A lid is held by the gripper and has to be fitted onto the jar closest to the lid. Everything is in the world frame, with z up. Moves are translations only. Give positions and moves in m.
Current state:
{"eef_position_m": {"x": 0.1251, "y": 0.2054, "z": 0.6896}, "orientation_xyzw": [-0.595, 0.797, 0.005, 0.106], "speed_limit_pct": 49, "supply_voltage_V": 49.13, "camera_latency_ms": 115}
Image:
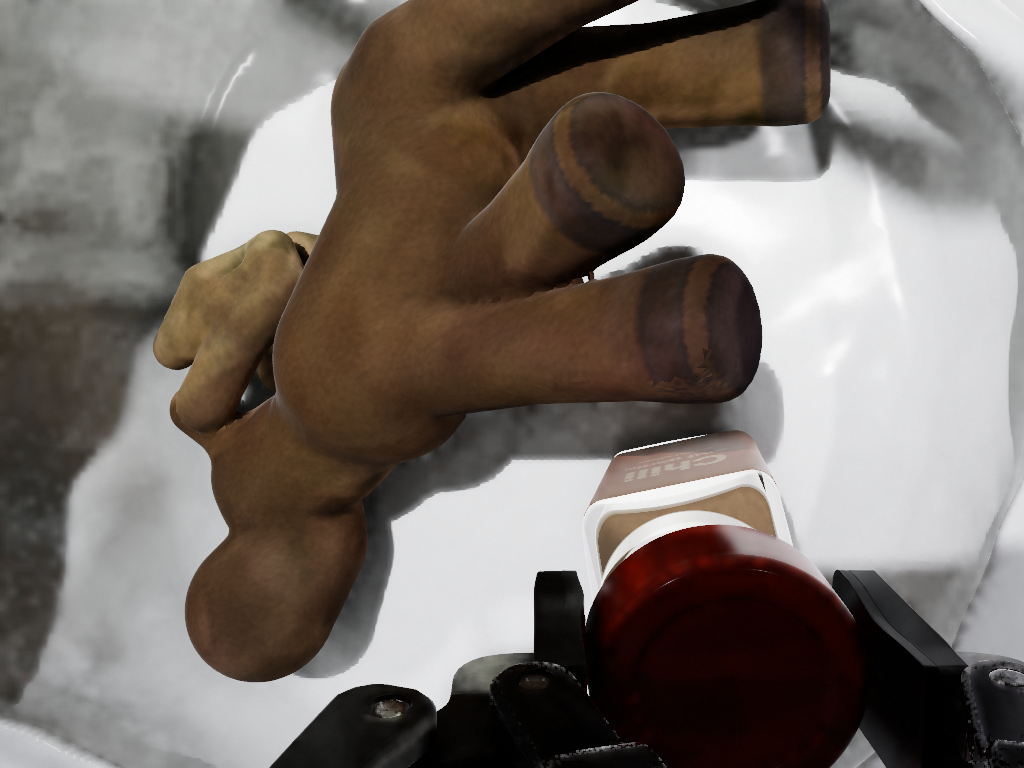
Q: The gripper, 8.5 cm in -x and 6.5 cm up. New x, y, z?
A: {"x": 0.0401, "y": 0.2054, "z": 0.7546}

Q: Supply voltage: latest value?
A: 49.13 V
